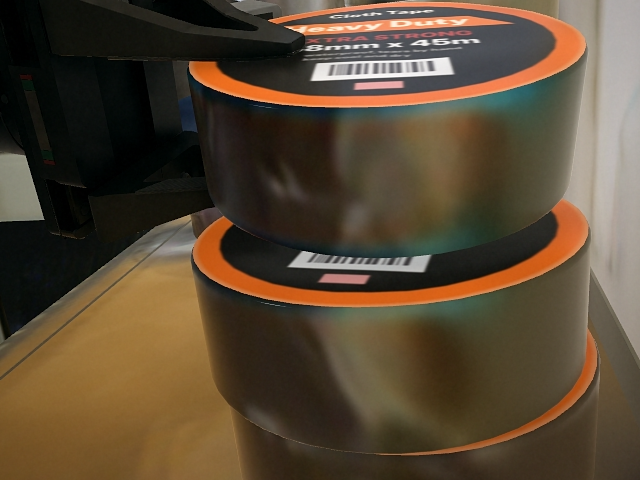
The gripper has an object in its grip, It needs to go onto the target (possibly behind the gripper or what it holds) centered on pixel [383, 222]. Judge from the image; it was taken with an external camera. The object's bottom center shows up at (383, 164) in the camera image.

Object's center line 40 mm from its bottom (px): (379, 56)
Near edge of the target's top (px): (387, 306)
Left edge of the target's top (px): (197, 235)
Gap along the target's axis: 14.9 mm
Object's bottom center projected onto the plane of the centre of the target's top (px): (385, 202)
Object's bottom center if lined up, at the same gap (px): (380, 180)
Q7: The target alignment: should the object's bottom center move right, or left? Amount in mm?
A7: Left, 1.4 mm
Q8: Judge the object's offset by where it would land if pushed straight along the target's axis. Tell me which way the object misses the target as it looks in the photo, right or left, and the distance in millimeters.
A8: Right, 1.4 millimeters
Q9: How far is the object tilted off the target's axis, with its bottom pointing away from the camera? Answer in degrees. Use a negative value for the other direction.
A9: 11
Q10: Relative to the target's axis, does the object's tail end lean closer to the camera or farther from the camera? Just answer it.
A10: Closer
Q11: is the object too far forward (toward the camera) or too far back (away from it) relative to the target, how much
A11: too far back, 23.8 mm
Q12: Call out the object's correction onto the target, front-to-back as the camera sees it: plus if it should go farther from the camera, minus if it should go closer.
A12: -23.8 mm
